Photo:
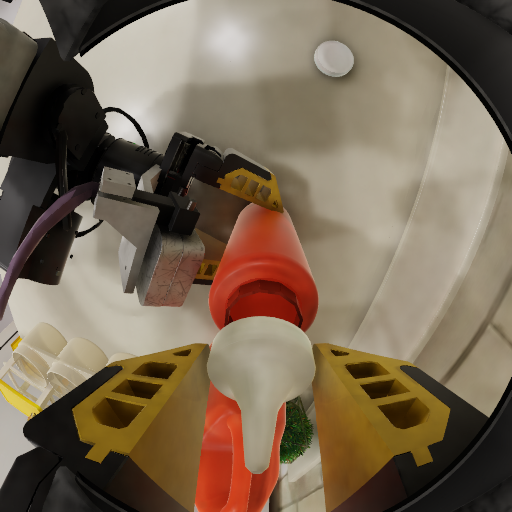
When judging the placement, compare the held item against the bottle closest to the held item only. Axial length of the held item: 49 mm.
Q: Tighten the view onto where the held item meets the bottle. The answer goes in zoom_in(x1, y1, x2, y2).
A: zoom_in(160, 250, 420, 510)
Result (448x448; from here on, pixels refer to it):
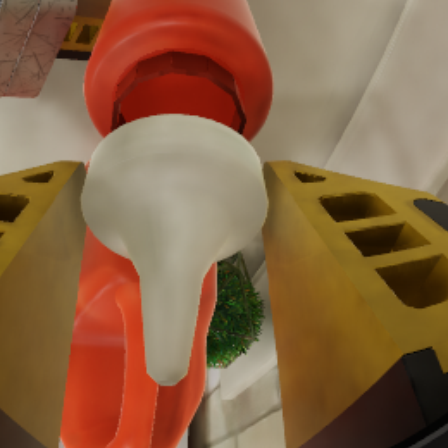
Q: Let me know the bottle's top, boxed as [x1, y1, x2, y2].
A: [110, 69, 245, 174]
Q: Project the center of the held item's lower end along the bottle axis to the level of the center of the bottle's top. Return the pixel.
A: (175, 140)
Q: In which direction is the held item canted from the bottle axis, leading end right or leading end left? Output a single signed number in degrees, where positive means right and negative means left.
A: 1
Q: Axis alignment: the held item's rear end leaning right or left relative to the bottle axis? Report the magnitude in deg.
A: Left, 1°
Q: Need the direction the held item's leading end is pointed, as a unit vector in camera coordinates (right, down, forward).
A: [0.04, -0.38, 0.92]
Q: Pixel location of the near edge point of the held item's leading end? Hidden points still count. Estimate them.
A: (175, 110)
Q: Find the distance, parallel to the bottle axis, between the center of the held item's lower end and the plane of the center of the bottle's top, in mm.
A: 14.6 mm
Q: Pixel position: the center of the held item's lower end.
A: (175, 179)
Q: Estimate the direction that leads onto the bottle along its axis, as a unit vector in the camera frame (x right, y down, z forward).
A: [0.03, -0.39, 0.92]
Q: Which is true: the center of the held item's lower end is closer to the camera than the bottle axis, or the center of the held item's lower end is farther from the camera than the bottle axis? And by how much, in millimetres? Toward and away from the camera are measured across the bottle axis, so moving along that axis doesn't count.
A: Farther, 4.5 mm
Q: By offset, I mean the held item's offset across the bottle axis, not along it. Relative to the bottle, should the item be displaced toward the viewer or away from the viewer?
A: Toward the viewer
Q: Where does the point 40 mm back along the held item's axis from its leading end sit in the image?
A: (168, 334)
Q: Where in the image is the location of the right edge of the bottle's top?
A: (245, 126)
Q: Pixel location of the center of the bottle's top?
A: (178, 126)
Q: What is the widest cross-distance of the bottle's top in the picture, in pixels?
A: 135 px
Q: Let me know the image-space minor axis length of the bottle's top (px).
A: 105 px
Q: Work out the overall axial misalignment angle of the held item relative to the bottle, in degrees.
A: 1°
